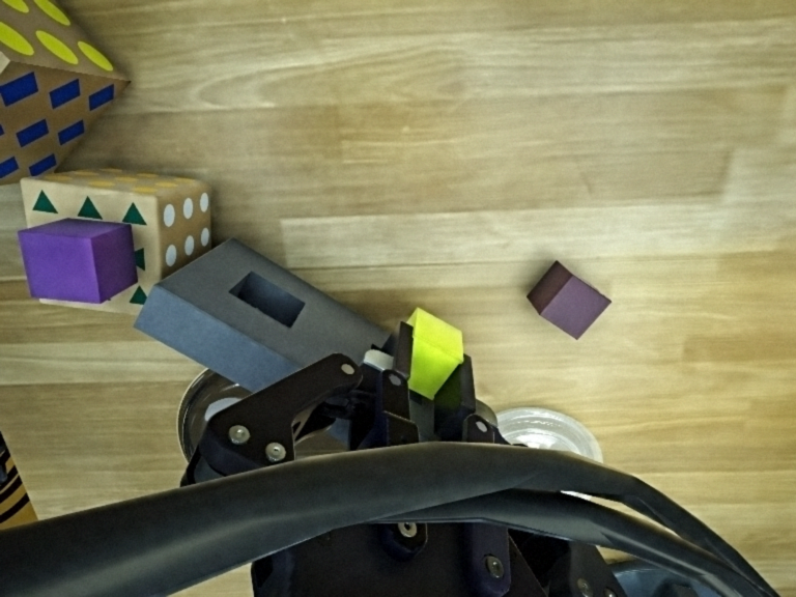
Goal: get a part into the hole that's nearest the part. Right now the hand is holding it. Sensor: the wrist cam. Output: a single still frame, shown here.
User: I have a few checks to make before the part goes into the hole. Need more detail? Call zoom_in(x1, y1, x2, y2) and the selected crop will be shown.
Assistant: zoom_in(330, 310, 470, 450)
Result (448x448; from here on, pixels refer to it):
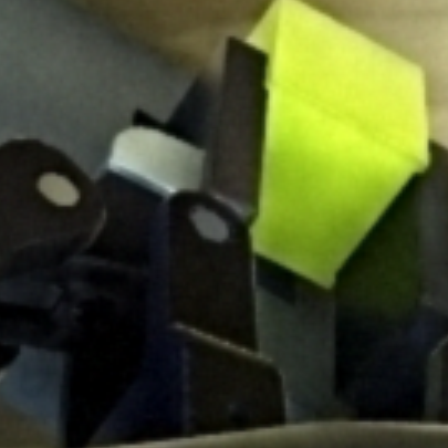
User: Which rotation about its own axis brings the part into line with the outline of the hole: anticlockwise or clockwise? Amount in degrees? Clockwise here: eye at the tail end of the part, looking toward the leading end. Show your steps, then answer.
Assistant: Across its leading end, its midline runs from (186, 161) to (330, 237)
Matched to the hole, that would run from (186, 161) to (330, 237)
So it's rolled about 0°
=> 0°
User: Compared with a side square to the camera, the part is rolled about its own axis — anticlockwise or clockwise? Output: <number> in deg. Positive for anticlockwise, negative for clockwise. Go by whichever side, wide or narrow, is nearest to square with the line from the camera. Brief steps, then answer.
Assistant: Across its leading end, its midline runs from (186, 161) to (330, 237)
Square to the camera, that would run from (192, 149) to (327, 251)
So it's rolled about 17° anticlockwise
=> +17
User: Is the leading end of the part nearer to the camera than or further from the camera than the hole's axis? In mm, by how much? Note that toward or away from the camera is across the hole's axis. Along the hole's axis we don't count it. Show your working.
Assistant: Leading end at (259, 199), hole at (211, 202)
Gap along the axis ≈ 5.3 mm
Pushed straight in, it lands at (239, 224)
Its miss has a component of 0.1 px nearer to the camera
Scale that way ≈ 2.85 px/mm
Offset = 0.1 / 2.85 = 0.0 mm
=> 0.0 mm
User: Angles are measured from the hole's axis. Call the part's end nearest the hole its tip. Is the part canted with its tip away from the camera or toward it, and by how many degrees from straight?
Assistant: Tip away from the camera, 8°
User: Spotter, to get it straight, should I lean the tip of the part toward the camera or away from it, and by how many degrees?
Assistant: Toward the camera, 8°
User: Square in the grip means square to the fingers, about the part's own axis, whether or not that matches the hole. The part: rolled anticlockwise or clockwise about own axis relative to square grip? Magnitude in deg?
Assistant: 2° clockwise
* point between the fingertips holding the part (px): (300, 146)
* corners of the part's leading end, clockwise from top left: (195, 115), (332, 188), (329, 291), (176, 212)
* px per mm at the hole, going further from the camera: 2.8
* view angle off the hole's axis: 65°
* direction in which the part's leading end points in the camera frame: [-0.49, 0.76, 0.43]
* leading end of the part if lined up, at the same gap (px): (230, 176)
